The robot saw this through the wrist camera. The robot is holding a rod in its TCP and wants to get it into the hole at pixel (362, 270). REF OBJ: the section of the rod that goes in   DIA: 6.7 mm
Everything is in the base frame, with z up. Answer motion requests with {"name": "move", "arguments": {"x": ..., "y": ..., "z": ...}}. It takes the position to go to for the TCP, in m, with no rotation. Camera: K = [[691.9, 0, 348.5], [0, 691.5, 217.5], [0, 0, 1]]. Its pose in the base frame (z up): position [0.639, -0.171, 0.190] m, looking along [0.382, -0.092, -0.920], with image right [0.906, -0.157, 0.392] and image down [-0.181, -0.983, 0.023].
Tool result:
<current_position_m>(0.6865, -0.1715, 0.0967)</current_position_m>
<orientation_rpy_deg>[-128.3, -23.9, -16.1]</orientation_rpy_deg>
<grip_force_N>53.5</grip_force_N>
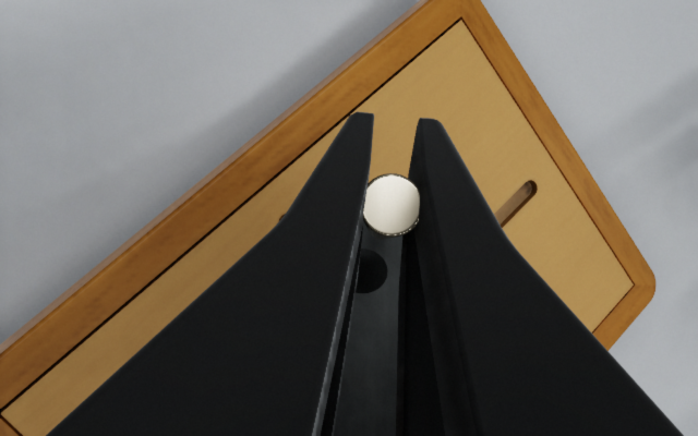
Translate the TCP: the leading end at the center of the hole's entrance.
{"name": "move", "arguments": {"x": 0.6815, "y": -0.1787, "z": 0.0965}}

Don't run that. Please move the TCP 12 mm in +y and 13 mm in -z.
{"name": "move", "arguments": {"x": 0.6865, "y": -0.1595, "z": 0.0837}}
